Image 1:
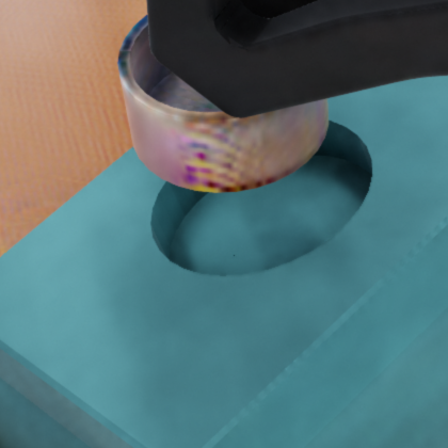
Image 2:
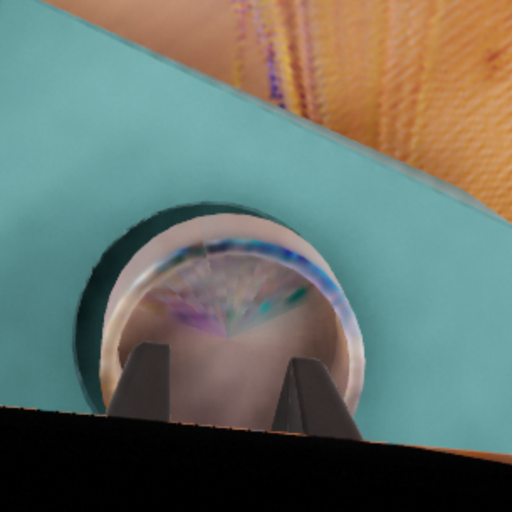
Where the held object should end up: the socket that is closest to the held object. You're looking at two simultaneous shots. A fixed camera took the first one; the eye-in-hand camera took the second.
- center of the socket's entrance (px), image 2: [210, 338]
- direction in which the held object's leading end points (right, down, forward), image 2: [-0.10, -0.17, 0.98]

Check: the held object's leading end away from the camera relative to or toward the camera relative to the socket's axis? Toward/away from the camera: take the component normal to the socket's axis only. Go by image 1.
away

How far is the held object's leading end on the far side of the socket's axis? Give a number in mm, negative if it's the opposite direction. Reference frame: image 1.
+1.6
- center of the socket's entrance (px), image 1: [259, 192]
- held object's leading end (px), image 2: [226, 333]
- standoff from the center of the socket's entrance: 11.6 mm
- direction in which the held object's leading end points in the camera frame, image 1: [0.16, 0.74, 0.66]

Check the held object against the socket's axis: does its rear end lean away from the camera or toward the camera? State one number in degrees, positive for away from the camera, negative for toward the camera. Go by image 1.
-8

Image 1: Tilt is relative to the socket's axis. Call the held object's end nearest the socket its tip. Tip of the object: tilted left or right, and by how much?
Left by 11°

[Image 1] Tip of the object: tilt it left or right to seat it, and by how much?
Right by 11°
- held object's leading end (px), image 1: [229, 122]
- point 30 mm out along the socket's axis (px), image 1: [185, 20]
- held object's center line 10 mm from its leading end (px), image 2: [232, 361]
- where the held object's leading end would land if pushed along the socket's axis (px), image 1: [256, 185]
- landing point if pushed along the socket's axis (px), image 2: [221, 329]
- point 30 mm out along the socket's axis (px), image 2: [222, 351]
